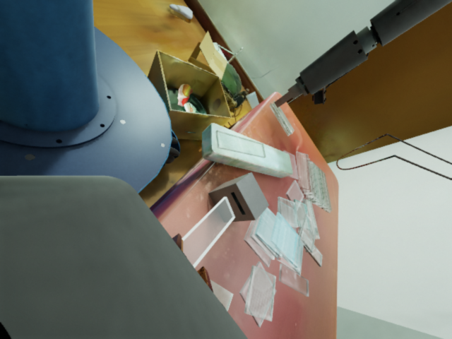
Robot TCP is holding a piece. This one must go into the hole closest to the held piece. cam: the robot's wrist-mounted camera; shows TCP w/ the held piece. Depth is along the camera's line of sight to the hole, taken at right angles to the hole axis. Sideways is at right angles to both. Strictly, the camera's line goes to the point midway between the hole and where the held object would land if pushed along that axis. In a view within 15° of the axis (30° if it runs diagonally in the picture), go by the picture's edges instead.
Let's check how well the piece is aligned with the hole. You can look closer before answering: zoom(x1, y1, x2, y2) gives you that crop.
zoom(170, 170, 290, 290)
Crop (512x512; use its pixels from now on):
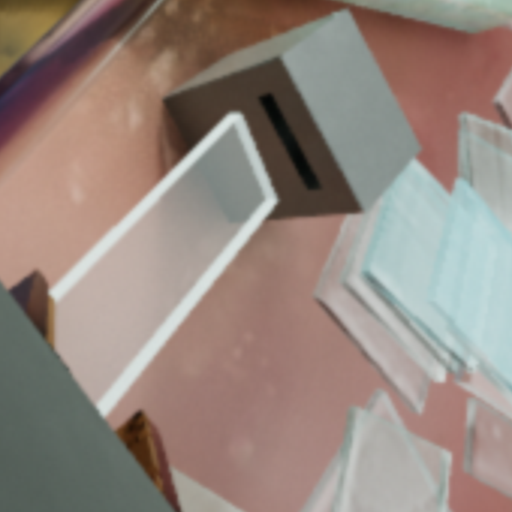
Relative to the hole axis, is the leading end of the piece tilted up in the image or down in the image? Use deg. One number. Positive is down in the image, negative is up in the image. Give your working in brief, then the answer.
Leading end at (254, 157)
50 mm back along its center line: (117, 310)
If it were straight, that would be at (101, 288)
The difference has a component of 27.2 px down in the image
At about 5.05 px/mm, that's 27.2 / 5.05 = 5.4 mm
Its rear end leans asin(5.4 / 50) = 6° that way, so its leading end points up in the image
Answer: -6
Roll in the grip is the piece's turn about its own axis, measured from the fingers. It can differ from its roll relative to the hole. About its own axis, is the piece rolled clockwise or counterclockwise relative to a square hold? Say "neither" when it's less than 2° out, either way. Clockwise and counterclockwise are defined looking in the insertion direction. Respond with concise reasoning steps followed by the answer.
Across its leading end, its midline runs from (235, 113) to (272, 200)
Square in the fingers, that would run from (225, 114) to (282, 200)
So it's rolled about 16° clockwise
Answer: Clockwise
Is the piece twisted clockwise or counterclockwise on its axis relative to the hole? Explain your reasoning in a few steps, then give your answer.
Across its leading end, its midline runs from (235, 113) to (272, 200)
Matched to the hole, that would run from (225, 114) to (282, 200)
So it's rolled about 16° clockwise
Answer: Clockwise
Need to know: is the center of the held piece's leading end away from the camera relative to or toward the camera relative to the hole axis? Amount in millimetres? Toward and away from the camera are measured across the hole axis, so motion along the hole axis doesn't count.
Away, 0.2 mm
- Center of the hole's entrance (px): (289, 142)
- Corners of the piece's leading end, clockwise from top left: (229, 113), (241, 114), (278, 201), (266, 199)
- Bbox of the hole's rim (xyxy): [257, 93, 322, 190]
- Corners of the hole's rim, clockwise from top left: (257, 97), (271, 93), (322, 188), (307, 190)
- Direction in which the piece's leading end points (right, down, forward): [0.58, -0.46, 0.68]
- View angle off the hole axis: 51°
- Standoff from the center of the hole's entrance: 11.9 mm
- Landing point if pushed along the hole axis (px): (282, 134)
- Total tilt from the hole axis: 6°
